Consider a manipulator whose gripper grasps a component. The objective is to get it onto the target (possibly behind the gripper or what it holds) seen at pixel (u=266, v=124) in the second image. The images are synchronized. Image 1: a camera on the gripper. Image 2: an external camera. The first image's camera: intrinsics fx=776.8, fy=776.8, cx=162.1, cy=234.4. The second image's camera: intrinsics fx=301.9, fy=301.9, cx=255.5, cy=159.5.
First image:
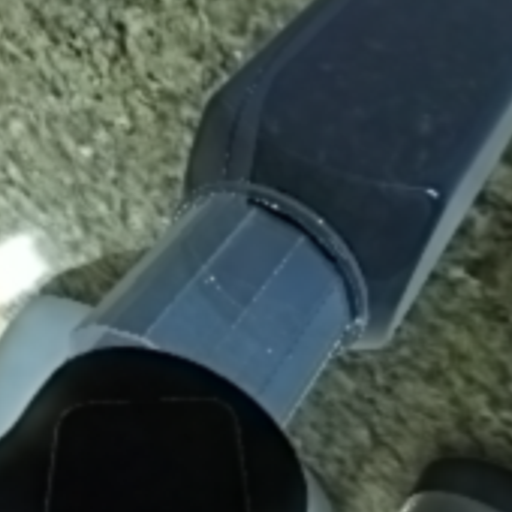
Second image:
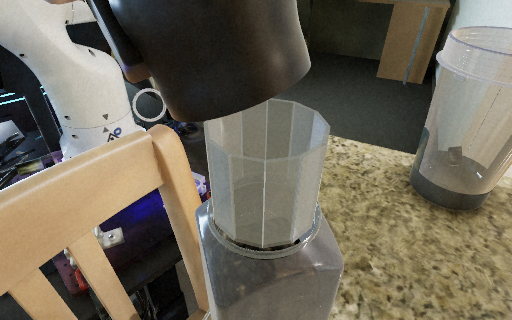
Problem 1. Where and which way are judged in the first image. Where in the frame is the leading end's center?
(163, 467)
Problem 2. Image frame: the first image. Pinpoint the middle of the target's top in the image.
(155, 411)
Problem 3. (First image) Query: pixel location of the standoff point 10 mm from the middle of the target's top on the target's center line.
(121, 453)
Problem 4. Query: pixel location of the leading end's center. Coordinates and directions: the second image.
(238, 85)
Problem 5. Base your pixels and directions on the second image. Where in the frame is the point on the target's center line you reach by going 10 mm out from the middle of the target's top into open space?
(267, 95)
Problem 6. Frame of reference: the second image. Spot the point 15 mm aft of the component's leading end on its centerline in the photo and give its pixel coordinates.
(220, 38)
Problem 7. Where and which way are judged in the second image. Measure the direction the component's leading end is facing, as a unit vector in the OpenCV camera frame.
[0.33, 0.81, 0.49]
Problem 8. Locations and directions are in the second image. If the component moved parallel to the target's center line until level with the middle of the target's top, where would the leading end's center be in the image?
(239, 115)
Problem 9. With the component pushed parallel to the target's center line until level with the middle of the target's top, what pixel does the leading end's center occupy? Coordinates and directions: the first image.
(199, 419)
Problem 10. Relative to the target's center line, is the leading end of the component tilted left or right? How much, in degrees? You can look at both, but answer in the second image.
19.3° right
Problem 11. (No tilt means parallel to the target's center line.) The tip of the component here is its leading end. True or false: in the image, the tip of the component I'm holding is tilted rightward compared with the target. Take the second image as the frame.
True
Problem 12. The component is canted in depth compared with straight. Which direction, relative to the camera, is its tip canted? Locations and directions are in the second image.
Toward the camera
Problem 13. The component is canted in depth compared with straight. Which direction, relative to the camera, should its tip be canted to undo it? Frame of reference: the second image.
Away from the camera
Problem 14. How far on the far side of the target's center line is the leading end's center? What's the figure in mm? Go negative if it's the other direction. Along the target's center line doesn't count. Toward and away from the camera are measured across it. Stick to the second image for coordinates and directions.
6.4
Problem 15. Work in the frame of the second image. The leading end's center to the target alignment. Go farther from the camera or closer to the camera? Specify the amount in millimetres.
6.4 mm closer
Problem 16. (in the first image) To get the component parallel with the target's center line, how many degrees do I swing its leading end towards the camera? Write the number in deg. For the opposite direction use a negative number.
19.2
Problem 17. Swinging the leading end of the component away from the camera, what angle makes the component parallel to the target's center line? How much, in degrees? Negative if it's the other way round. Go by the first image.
-19.2
